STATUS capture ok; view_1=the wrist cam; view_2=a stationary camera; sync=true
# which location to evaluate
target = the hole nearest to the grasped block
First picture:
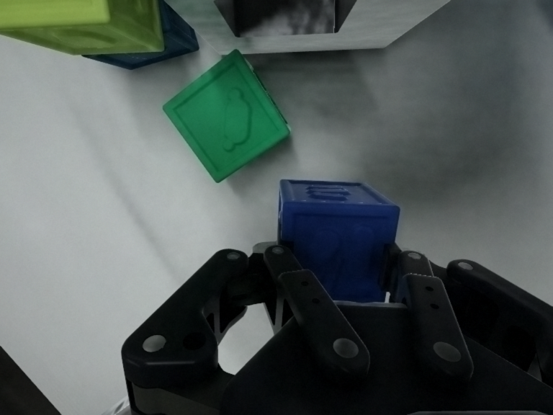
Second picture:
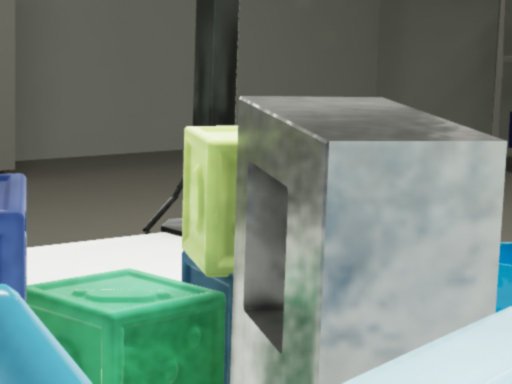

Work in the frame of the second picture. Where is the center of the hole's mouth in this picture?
x=264, y=252

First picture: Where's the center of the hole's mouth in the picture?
x=286, y=19

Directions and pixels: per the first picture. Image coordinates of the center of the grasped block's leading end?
x=331, y=190

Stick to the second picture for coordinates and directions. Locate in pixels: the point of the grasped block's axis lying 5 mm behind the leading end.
x=9, y=276

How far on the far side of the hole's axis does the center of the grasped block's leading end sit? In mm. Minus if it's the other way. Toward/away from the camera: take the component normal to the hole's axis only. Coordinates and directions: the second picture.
-21

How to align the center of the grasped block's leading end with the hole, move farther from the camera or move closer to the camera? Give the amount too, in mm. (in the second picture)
21 mm farther

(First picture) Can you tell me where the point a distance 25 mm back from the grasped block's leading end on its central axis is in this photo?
x=327, y=234

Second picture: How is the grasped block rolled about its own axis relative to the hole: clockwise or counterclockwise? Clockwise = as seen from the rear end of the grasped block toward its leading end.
Clockwise

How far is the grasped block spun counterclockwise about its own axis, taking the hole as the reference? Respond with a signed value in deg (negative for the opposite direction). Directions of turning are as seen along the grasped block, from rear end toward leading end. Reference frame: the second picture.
-3

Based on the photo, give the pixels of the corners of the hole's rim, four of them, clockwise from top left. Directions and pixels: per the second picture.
x=248, y=159, x=288, y=187, x=281, y=355, x=243, y=309

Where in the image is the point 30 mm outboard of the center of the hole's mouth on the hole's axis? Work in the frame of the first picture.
x=287, y=89

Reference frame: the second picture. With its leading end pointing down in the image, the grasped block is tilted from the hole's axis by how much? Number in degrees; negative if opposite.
1

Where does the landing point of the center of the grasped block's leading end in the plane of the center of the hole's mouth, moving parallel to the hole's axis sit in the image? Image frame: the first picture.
x=334, y=17

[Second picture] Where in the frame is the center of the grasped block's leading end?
x=26, y=276

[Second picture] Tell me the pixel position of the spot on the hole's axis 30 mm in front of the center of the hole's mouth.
x=176, y=254

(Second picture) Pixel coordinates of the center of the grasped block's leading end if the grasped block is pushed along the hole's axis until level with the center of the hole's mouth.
x=280, y=270

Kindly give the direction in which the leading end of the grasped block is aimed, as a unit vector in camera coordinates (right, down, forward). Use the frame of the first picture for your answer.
[0.05, -0.96, -0.29]

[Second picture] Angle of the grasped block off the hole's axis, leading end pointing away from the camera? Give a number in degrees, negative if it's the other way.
-5

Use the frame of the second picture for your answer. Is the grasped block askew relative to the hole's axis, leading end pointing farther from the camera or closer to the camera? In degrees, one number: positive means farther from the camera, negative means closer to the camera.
-5

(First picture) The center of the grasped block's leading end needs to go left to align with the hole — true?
Yes

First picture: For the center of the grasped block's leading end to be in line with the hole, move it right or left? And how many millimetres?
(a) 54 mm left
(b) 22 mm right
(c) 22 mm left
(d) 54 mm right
c
